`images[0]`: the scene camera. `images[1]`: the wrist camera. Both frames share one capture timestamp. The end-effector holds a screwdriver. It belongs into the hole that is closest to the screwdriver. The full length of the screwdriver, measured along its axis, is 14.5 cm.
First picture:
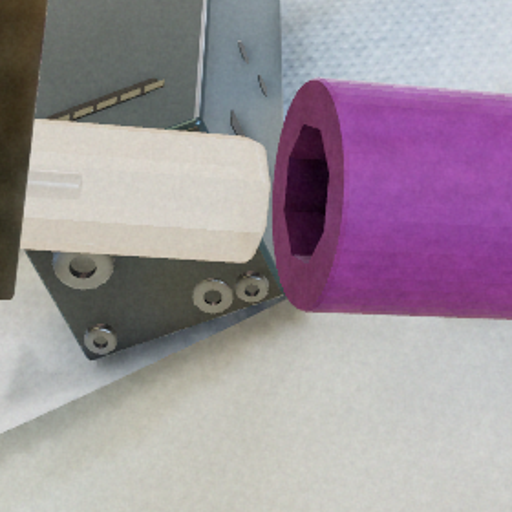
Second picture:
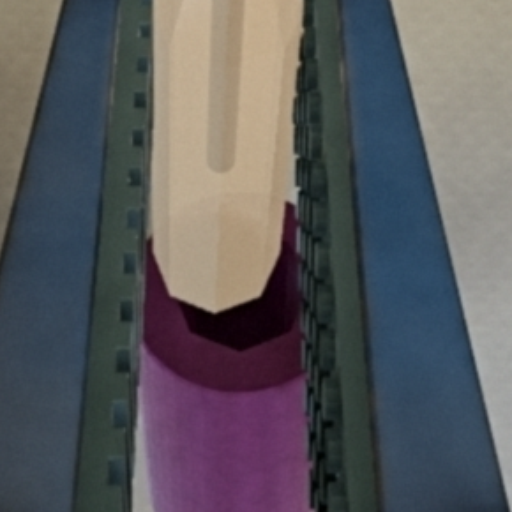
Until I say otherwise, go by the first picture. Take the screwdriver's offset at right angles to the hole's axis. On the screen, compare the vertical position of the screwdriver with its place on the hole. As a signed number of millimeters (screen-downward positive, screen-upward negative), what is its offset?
+1 mm

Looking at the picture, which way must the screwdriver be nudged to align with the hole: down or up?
Up

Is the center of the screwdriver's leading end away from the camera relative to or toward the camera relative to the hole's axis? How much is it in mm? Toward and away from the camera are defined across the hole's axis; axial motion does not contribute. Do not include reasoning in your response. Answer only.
Toward, 3 mm

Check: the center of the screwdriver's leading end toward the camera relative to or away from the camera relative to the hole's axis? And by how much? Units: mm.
Toward, 3 mm

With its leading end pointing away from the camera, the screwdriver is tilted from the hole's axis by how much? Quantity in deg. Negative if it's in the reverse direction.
-1

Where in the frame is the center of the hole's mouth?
[305, 192]

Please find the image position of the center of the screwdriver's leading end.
[256, 199]

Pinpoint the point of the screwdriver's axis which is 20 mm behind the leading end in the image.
[97, 187]

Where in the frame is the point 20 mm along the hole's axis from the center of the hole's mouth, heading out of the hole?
[152, 183]

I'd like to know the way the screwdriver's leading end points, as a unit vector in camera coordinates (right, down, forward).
[0.96, 0.12, 0.26]

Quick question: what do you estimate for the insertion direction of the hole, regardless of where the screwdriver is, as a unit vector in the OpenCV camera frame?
[0.95, 0.10, 0.29]

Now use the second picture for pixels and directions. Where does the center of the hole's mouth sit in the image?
[241, 286]

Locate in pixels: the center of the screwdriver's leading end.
[216, 260]

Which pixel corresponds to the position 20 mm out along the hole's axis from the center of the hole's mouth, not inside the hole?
[242, 203]

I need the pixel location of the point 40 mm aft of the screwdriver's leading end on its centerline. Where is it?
[225, 66]

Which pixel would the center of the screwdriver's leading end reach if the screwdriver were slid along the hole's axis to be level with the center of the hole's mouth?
[216, 289]

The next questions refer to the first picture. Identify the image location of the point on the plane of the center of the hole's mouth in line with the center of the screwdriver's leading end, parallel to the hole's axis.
[312, 202]
